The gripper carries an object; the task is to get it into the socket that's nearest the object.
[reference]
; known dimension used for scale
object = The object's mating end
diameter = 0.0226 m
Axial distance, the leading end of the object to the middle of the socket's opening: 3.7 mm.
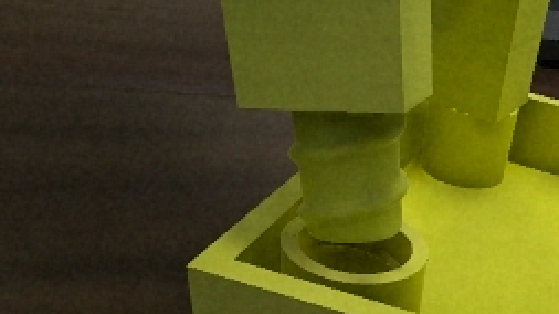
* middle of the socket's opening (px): (356, 242)
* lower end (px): (354, 228)
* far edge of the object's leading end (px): (357, 215)
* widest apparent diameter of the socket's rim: 115 px
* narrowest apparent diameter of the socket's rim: 58 px
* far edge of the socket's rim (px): (358, 215)
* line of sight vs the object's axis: 73°
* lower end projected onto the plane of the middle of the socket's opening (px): (354, 243)

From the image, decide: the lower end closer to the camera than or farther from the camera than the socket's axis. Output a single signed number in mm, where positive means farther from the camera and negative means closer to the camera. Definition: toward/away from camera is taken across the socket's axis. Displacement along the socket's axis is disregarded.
-1

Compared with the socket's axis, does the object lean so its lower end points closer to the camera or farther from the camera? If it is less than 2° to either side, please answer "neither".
closer

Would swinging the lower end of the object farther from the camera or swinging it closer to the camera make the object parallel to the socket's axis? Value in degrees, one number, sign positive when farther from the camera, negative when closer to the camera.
12
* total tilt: 15°
